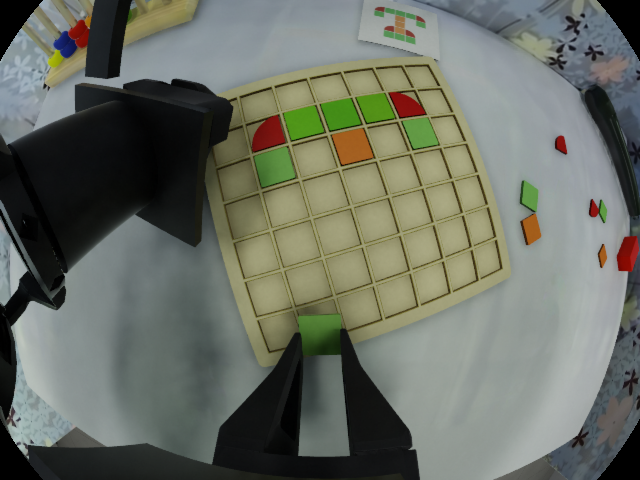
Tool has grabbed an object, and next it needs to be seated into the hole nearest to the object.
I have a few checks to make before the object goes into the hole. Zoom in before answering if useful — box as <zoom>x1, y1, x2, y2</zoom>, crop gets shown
<zoom>270, 270, 370, 370</zoom>
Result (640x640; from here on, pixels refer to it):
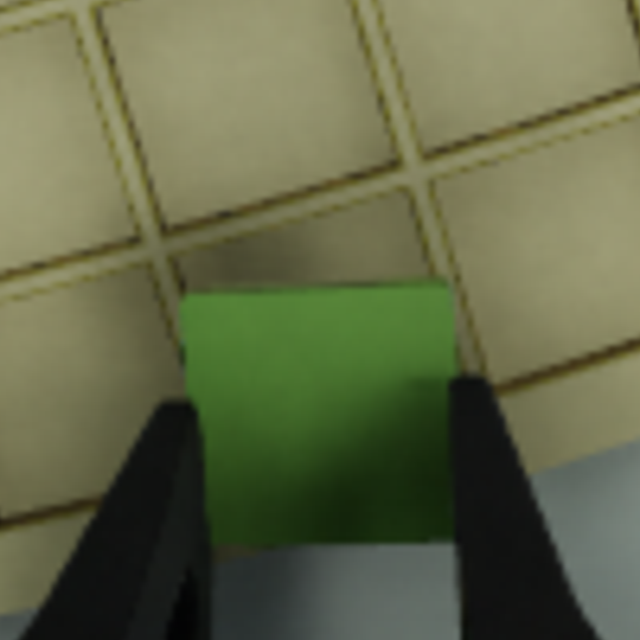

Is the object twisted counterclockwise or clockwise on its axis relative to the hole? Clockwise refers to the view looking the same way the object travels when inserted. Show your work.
Across its leading end, its midline runs from [196, 412] to [461, 404]
Matched to the hole, that would run from [202, 438] to [457, 377]
So it's rolled about 12° clockwise
Answer: clockwise
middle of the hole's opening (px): [322, 333]
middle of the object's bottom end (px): [327, 409]
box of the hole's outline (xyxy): [171, 189, 471, 469]
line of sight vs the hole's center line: 17°
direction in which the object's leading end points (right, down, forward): [0.14, 0.10, 0.99]
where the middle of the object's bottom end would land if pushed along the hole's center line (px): [317, 329]
